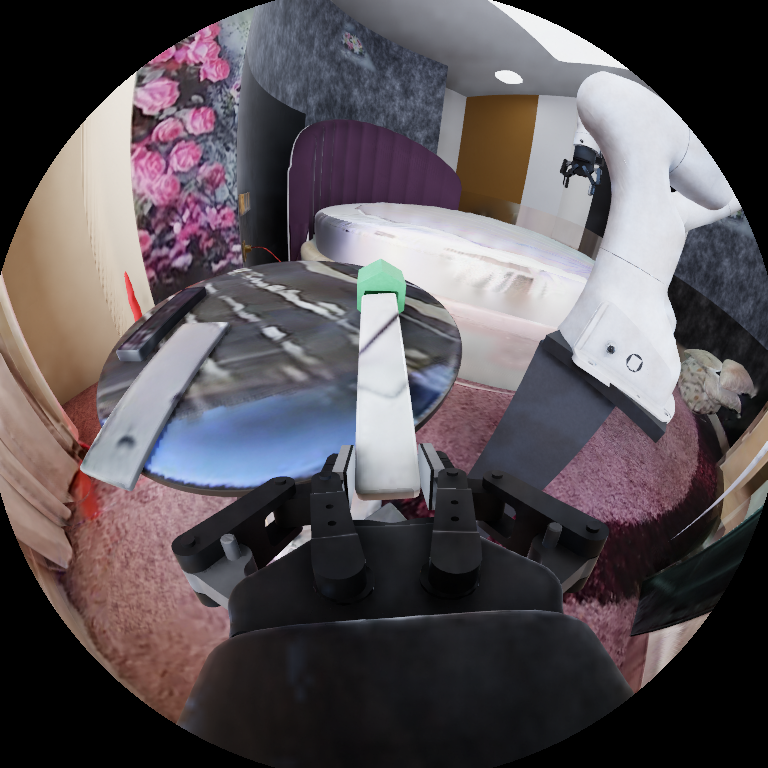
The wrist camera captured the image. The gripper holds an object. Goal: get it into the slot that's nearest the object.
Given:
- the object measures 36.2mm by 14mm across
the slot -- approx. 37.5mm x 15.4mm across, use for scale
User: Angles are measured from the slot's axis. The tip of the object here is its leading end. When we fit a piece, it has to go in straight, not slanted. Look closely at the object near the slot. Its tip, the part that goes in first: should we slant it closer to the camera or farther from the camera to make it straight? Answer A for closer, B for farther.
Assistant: B
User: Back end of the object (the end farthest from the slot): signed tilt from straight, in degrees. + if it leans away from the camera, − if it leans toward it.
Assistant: 5°
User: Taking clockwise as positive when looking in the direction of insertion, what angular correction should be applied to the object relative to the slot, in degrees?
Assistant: 6°
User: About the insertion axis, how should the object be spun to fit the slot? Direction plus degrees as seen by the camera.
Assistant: CW 6°
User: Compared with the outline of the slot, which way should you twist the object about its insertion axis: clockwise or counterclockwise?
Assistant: Twist it clockwise.
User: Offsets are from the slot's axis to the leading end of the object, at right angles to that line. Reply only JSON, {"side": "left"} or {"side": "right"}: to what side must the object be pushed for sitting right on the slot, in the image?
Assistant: {"side": "right"}
